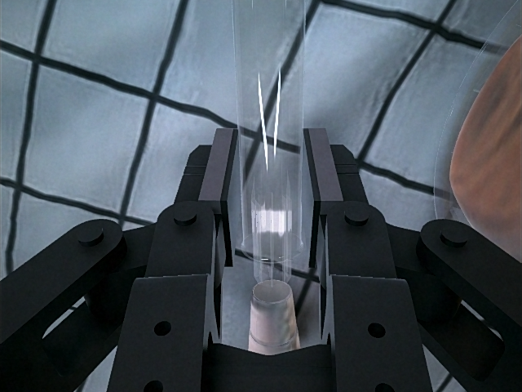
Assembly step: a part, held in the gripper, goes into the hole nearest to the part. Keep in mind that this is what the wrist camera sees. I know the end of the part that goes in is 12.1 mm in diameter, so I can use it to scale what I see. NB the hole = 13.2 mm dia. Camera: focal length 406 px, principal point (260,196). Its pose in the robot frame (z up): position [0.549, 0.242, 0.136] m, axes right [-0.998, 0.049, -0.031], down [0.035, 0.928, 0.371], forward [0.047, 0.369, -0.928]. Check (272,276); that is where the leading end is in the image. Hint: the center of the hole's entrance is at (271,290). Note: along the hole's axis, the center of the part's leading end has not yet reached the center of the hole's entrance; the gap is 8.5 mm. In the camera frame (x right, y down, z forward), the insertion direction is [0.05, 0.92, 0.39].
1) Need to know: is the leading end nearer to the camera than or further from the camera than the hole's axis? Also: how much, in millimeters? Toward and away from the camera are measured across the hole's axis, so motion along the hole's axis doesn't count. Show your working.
Leading end at (272,276), hole at (271,290)
Gap along the axis ≈ 8.5 mm
Pushed straight in, it lands at (273,296)
Its miss has a component of 6.0 px nearer to the camera
Scale that way ≈ 1.69 px/mm
Offset = 6.0 / 1.69 = 3.6 mm
Answer: 3.6 mm nearer
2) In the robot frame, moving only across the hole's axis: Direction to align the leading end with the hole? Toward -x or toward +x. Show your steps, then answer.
Move to the right ≈ -0.6 mm, along [-1.00, 0.00, -0.03]
Move further from the camera ≈ 3.6 mm, along [0.03, -0.02, -1.00]
x: -0.6 × -1.0 + 3.6 × 0.03 = 0.7 mm
Answer: +x
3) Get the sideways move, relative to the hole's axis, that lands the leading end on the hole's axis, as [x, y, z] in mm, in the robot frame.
[0.7, -0.1, -3.6]
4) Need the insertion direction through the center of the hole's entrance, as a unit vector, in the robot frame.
[0.00, 1.00, -0.02]
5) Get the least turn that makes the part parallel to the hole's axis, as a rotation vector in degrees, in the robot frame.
[2, 0, 2]
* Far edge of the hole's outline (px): (271,280)
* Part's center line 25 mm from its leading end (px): (271,212)
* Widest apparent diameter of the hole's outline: 36 px
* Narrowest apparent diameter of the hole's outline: 22 px
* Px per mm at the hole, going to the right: 2.7
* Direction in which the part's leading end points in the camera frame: [0.02, 0.91, 0.42]
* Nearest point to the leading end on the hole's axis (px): (270,270)
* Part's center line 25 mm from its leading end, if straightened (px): (269,211)
